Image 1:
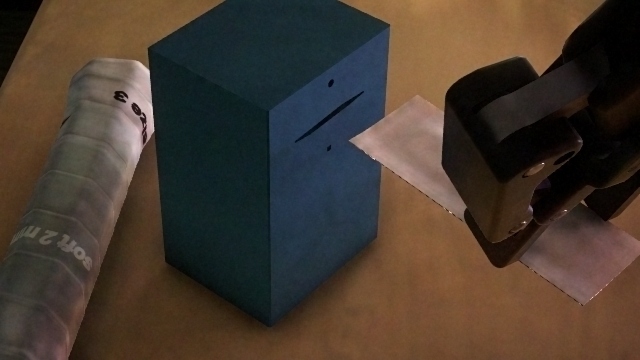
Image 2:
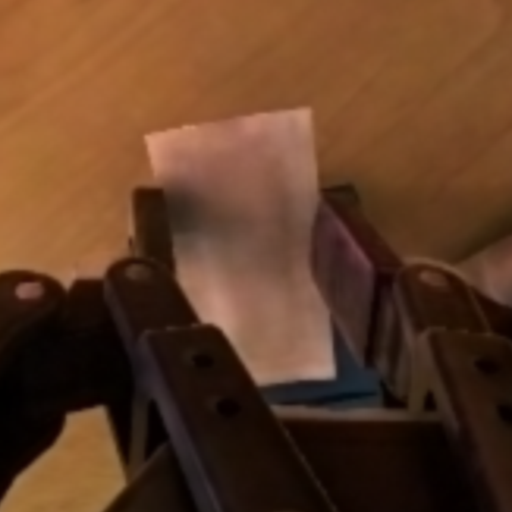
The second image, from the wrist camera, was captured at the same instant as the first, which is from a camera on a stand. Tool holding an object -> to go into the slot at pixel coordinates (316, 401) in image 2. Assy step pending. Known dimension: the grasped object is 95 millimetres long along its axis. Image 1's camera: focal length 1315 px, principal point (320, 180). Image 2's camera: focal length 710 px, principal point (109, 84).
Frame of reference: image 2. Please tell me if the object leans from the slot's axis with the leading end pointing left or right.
left
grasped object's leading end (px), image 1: (383, 117)
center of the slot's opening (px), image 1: (330, 116)
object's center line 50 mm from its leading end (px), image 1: (499, 197)
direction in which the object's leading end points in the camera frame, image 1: [-0.73, -0.53, 0.44]
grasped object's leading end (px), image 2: (271, 384)
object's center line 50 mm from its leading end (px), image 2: (251, 265)
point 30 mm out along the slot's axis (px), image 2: (305, 349)
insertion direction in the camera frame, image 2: [0.28, 0.74, 0.61]
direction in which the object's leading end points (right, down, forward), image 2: [0.22, 0.82, 0.53]
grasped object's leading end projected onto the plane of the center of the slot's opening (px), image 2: (278, 407)
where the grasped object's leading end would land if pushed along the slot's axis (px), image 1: (350, 101)
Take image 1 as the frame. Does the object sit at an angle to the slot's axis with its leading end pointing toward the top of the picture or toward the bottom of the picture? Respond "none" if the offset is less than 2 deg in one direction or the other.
up
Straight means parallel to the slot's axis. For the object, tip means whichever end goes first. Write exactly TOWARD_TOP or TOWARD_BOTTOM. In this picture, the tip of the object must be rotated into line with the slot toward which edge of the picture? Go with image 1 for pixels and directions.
TOWARD_BOTTOM
